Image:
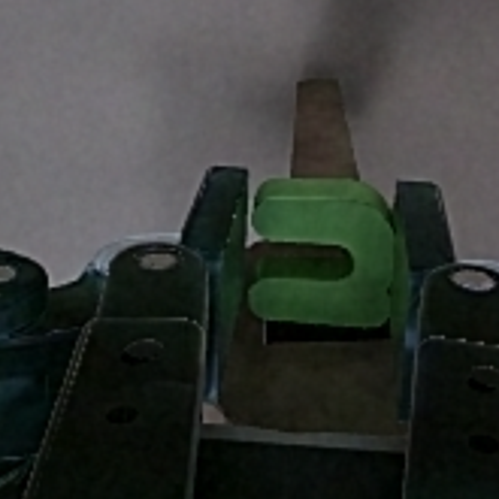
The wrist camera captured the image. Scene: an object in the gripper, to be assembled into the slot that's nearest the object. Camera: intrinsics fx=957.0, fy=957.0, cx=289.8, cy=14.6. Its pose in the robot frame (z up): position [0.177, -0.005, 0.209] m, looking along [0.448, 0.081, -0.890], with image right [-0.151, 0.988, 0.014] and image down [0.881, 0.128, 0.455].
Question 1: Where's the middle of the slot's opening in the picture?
[334, 321]
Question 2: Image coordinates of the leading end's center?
[323, 314]
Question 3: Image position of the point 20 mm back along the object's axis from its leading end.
[324, 206]
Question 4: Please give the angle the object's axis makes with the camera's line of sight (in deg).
59.4 degrees
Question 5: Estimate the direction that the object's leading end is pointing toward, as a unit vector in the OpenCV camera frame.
[0.00, 0.97, 0.23]
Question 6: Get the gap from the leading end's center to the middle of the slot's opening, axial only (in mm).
4.8 mm
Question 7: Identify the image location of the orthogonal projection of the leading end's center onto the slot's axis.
[334, 300]
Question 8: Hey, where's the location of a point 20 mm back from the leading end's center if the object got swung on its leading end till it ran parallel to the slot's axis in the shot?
[321, 222]
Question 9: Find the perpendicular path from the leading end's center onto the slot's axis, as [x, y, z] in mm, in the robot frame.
[-0.4, 2.0, -3.1]
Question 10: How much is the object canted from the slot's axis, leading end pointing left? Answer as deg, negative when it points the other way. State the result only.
1.4
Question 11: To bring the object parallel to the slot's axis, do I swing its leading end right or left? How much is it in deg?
Right, 1.4 degrees
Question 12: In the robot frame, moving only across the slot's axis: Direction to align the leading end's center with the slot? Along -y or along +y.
+y
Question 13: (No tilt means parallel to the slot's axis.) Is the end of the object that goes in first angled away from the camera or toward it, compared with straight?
toward
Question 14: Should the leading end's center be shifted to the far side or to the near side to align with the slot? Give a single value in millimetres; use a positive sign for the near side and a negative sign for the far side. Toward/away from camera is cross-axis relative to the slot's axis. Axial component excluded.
-3.2
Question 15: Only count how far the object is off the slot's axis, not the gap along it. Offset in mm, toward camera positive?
3.2 mm
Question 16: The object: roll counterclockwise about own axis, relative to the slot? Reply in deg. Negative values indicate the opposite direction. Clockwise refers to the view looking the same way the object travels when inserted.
-2.6
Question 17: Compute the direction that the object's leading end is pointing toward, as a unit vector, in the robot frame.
[0.96, 0.14, 0.24]
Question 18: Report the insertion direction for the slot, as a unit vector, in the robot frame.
[0.98, 0.18, 0.00]
